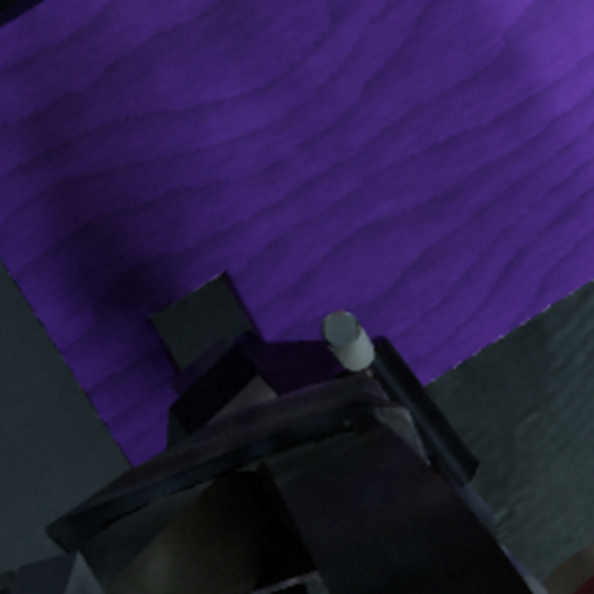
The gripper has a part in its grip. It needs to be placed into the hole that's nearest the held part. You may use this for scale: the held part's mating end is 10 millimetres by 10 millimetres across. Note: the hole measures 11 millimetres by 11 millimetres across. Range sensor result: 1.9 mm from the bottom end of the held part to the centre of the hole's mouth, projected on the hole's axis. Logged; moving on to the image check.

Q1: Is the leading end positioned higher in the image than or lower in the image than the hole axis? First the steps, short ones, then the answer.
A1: Leading end at [213, 374], hole at [208, 331]
Gap along the axis ≈ 1.9 mm
Pushed straight in, it lands at [209, 369]
Its miss has a component of 38.5 px toward the bottom of the picture
Scale that way ≈ 7.13 px/mm
Offset = 38.5 / 7.13 = 5.4 mm
Answer: lower
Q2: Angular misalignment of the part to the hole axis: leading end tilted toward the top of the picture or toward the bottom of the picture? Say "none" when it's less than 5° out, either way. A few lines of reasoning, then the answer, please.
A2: Leading end at [213, 374]
10 mm back along its center line: [235, 401]
If it were straight, that would be at [235, 401]
The difference has a component of 0.2 px toward the bottom of the picture
At about 7.35 px/mm, that's 0.2 / 7.35 = 0.0 mm
Its rear end leans asin(0.0 / 10) = 0° that way
Answer: none
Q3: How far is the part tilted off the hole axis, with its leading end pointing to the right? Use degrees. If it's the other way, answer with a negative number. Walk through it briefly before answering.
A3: Leading end at [213, 374]
10 mm back along its center line: [235, 401]
If it were straight, that would be at [235, 401]
The difference has a component of 0.6 px to the right
At about 7.61 px/mm, that's 0.6 / 7.61 = 0.1 mm
Its rear end leans asin(0.1 / 10) = 1° that way, so its leading end points to the left
Answer: -1
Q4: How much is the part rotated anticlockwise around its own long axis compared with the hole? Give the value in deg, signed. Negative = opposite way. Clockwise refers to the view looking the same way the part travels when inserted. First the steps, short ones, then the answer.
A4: Across its leading end, its midline runs from [191, 395] to [235, 353]
Matched to the hole, that would run from [187, 390] to [239, 358]
So it's rolled about 13° anticlockwise
Answer: 13
